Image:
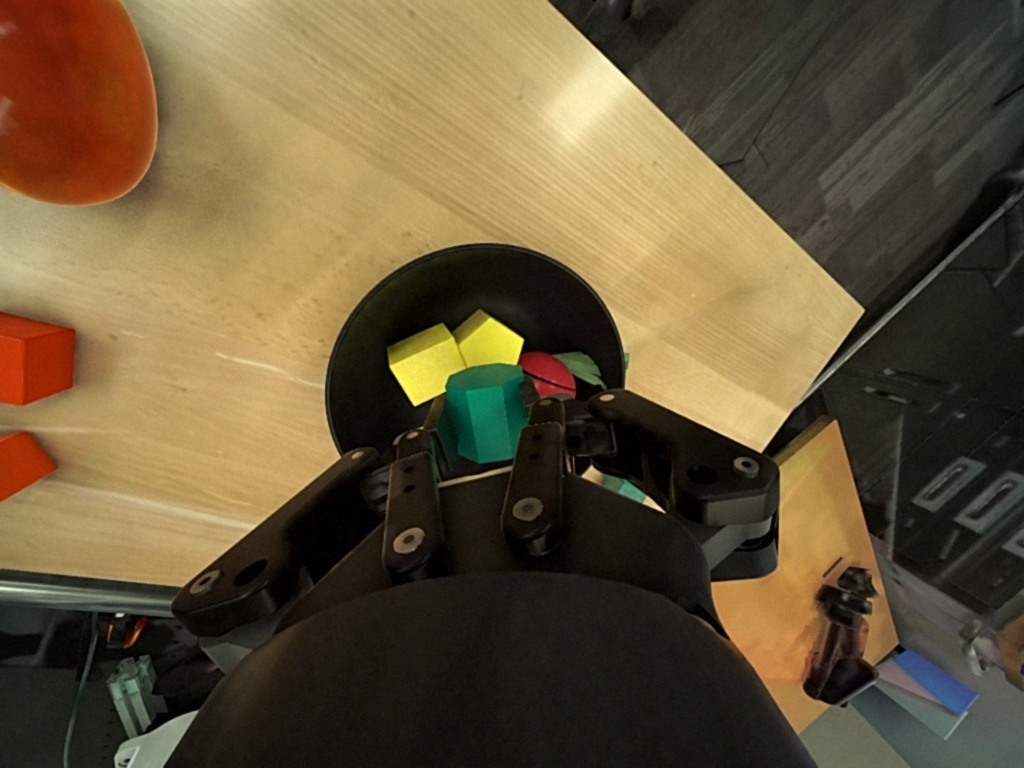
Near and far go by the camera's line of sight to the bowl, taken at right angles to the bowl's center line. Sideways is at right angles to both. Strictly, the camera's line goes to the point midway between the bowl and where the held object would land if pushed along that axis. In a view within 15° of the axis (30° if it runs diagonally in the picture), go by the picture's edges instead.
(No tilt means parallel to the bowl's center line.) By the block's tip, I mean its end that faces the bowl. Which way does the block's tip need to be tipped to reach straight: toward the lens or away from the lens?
Toward the lens, by 6°.
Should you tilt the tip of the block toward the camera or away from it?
toward
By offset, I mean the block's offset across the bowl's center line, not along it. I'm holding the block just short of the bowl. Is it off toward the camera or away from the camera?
It's off toward the camera.
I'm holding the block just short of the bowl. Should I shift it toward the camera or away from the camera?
I should shift it away from the camera.
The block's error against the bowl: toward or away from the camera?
Toward
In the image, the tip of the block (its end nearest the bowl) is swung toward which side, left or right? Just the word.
right
